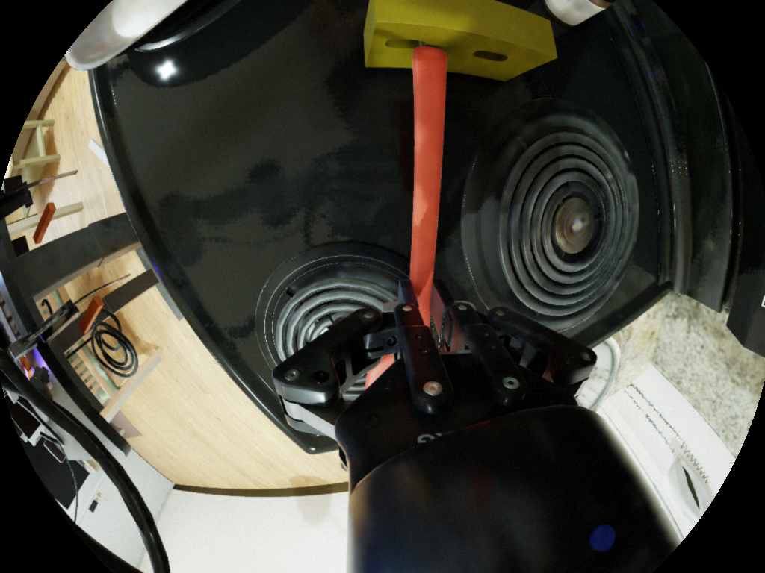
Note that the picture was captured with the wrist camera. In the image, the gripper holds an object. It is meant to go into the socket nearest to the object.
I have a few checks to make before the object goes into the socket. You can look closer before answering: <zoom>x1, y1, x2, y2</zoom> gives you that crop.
<zoom>370, 10, 510, 150</zoom>
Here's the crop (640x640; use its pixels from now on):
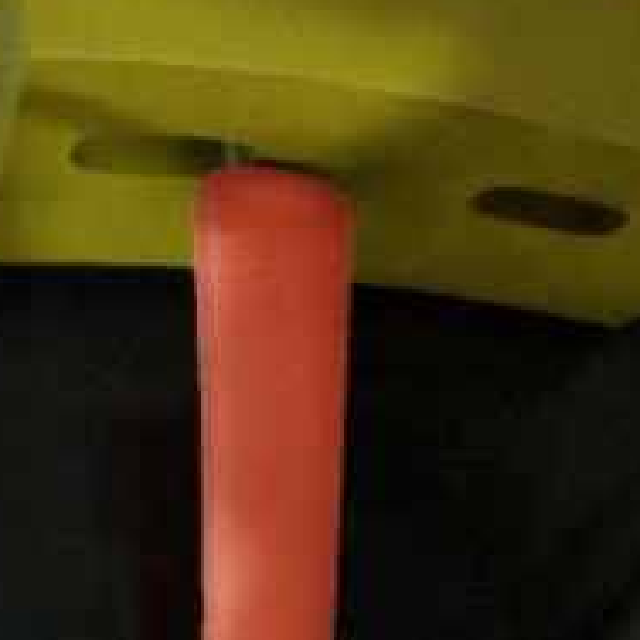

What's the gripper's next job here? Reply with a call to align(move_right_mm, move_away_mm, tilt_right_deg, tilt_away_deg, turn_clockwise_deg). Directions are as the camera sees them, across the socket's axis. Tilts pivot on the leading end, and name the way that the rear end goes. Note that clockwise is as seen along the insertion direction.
align(-13.5, -0.1, 4, 0, 0)

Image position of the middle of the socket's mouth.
[163, 156]

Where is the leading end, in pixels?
[273, 175]

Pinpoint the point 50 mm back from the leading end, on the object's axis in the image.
[270, 526]

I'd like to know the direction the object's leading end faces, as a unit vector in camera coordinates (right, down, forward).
[0.02, -0.91, -0.40]

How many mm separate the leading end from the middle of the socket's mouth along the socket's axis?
4 mm

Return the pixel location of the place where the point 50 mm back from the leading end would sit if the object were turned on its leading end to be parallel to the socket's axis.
[299, 526]

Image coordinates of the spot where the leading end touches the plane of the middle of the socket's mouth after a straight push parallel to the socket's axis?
[270, 152]
